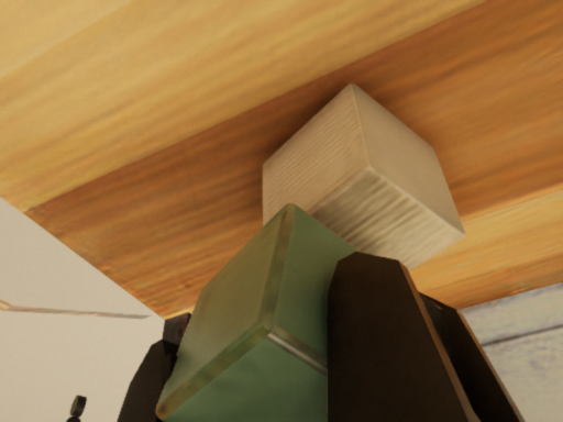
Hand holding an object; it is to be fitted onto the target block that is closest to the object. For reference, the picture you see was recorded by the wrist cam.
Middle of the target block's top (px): [364, 246]
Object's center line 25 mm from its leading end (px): [287, 403]
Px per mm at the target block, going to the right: 5.0
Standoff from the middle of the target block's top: 9.4 mm
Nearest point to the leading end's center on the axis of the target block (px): [371, 284]
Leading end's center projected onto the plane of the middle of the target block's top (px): [301, 249]
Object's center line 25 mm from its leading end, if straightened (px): [314, 420]
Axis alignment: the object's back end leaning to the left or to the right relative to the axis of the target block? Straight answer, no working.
Left
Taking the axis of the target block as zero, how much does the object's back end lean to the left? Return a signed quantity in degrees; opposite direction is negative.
8
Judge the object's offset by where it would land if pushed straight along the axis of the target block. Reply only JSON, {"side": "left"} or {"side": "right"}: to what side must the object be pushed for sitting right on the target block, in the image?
{"side": "right"}
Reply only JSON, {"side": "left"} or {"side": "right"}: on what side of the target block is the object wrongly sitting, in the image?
{"side": "left"}
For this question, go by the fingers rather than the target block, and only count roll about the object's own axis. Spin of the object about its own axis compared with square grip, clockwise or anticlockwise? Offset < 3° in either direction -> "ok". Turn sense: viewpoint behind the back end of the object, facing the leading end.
Anticlockwise
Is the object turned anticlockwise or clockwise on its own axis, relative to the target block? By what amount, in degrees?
Anticlockwise, 4°
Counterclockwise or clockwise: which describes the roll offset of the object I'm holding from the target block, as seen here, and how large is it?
Counterclockwise, 4°.
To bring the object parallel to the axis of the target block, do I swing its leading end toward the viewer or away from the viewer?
Toward
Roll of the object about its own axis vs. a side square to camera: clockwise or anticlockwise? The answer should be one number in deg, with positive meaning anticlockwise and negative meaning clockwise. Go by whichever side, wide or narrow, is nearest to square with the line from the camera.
-33
